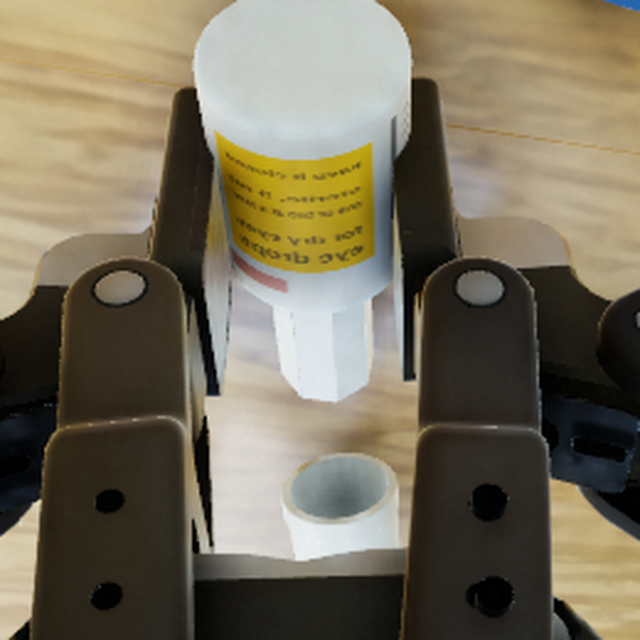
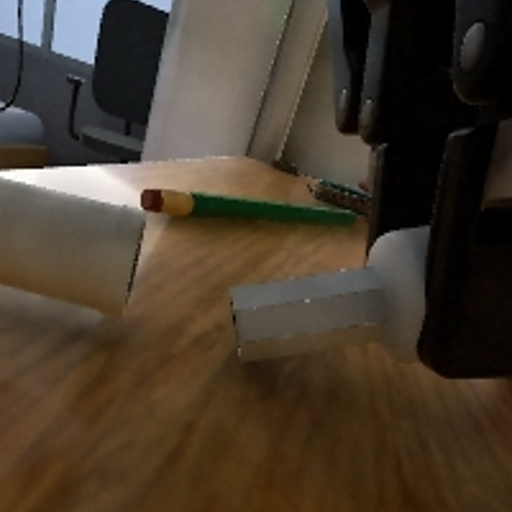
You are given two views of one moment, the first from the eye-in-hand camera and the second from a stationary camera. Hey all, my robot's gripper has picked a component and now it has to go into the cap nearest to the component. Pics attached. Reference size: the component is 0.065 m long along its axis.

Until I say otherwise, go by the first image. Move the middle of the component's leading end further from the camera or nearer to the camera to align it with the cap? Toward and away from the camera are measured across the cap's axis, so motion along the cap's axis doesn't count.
Nearer
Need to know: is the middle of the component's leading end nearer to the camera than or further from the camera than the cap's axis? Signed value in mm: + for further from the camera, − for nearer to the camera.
5.9
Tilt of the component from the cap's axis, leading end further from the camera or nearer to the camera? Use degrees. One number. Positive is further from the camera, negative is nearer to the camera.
24
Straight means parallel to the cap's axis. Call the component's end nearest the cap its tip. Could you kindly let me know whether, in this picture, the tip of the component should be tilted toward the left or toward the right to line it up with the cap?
The tip should be tilted toward the right.
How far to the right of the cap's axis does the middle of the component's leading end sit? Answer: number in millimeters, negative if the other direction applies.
0.9
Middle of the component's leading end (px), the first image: (327, 363)
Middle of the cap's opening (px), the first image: (338, 486)
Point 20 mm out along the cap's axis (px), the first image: (324, 386)
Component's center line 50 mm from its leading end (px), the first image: (309, 140)
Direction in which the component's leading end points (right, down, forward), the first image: [0.00, 0.58, 0.82]
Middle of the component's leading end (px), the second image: (234, 323)
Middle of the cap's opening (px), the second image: (135, 265)
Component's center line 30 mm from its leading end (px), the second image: (391, 300)
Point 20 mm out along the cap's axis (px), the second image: (241, 293)
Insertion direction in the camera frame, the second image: [-0.96, -0.22, -0.18]
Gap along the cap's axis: 20.5 mm
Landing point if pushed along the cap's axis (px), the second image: (127, 298)
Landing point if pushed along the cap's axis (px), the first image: (341, 464)
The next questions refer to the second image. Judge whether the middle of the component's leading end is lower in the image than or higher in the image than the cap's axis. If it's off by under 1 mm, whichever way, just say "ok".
Lower
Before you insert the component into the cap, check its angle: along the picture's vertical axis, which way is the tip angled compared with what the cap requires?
Down
